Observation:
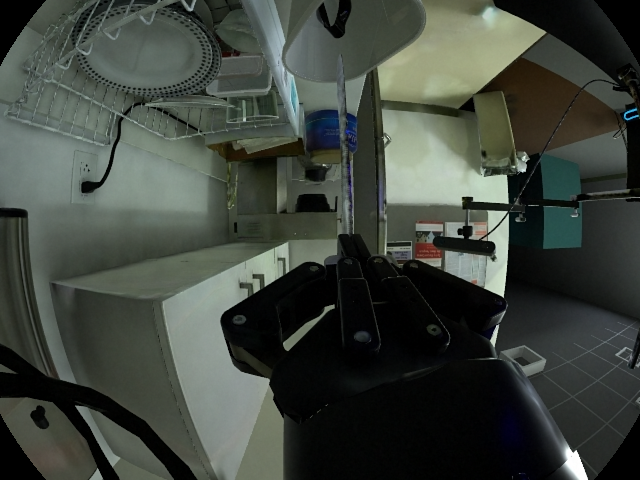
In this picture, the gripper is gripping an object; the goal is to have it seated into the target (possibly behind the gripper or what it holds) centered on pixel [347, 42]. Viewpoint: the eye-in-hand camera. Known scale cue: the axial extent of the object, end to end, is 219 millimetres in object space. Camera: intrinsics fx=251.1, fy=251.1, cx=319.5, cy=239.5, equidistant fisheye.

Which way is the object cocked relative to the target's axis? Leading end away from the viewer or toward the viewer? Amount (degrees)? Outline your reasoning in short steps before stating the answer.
Leading end at [339, 55]
50 mm back along its center line: [342, 88]
If it were straight, that would be at [341, 94]
The difference has a component of 5.7 px toward the viewer
At about 0.51 px/mm, that's 5.7 / 0.51 = 11.2 mm
Its back end leans asin(11.2 / 50) = 13° that way, so its leading end points away from the viewer
=> 13° away
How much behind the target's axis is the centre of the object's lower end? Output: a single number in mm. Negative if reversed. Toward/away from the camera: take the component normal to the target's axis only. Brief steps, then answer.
Leading end at [339, 55], target at [347, 42]
Gap along the axis ≈ 0.8 mm
Pushed straight in, it lands at [339, 54]
Its miss has a component of 12.0 px away from the viewer
Scale that way ≈ 0.59 px/mm
Offset = 12.0 / 0.59 = 20.3 mm
=> 20.3
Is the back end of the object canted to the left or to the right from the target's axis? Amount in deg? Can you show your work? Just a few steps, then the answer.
Leading end at [339, 55]
50 mm back along its center line: [342, 88]
If it were straight, that would be at [341, 94]
The difference has a component of 0.9 px to the right
At about 1.08 px/mm, that's 0.9 / 1.08 = 0.8 mm
Its back end leans asin(0.8 / 50) = 1° that way, so its leading end points to the left
=> 1° right
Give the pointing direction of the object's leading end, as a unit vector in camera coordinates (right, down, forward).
[0.00, -0.99, 0.16]
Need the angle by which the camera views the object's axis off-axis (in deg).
39
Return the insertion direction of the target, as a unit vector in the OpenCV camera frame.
[-0.01, -1.00, -0.07]
